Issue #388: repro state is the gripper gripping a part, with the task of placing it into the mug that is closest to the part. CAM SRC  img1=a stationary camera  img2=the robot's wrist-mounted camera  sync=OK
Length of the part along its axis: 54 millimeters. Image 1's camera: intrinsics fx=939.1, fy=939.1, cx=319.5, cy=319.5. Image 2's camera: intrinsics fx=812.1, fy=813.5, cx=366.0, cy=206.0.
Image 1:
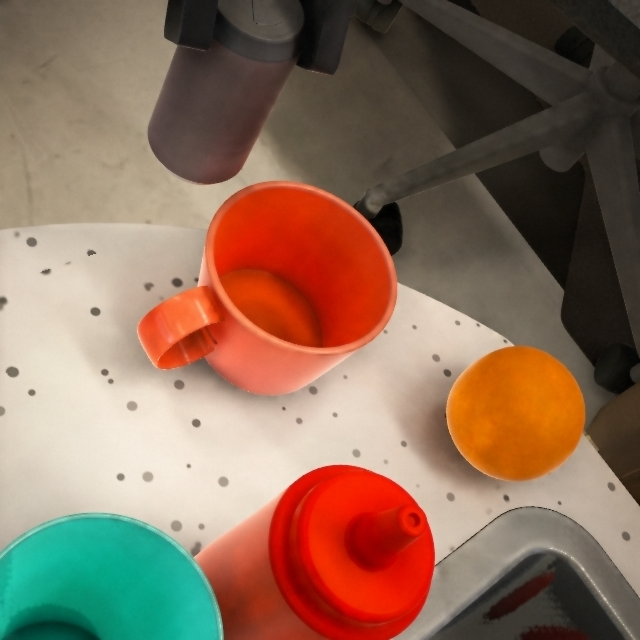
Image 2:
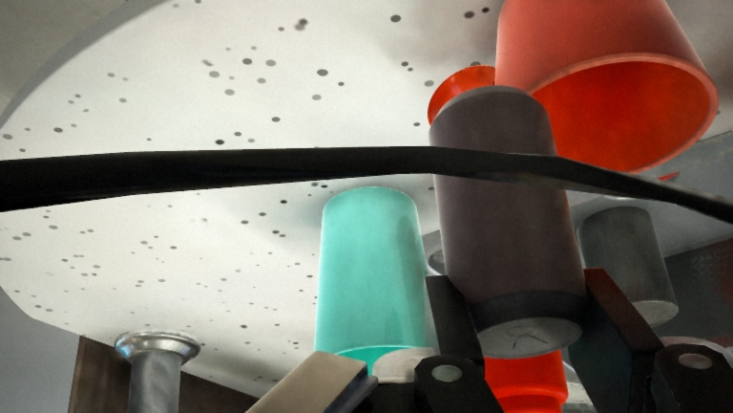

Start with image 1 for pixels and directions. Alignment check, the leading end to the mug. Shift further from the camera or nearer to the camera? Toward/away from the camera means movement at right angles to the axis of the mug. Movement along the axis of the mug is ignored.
nearer
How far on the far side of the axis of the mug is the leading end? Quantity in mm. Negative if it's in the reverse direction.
6.7
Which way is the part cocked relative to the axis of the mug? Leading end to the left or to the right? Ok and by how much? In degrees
left, 1 deg
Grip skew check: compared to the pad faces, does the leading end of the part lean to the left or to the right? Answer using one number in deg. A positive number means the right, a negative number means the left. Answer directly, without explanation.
-1
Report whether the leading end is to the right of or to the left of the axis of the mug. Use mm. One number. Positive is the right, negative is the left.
-41.9
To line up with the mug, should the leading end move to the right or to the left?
right
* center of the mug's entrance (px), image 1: (304, 264)
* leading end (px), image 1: (193, 150)
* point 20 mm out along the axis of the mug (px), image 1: (331, 225)
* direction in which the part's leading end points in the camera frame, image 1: [-0.38, 0.48, 0.79]
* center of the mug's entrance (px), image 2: (602, 127)
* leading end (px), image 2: (486, 116)
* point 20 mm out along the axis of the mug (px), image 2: (618, 192)
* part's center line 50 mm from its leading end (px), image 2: (521, 319)
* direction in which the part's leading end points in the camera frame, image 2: [-0.07, -0.86, 0.50]
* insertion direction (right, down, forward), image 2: [-0.05, -0.86, 0.51]
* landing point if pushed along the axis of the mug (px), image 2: (479, 75)
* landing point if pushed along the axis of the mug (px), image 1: (182, 177)
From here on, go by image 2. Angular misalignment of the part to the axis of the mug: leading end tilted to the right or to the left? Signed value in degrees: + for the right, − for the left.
-1
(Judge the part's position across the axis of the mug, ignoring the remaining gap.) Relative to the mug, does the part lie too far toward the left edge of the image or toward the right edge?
It lies too far toward the left edge.
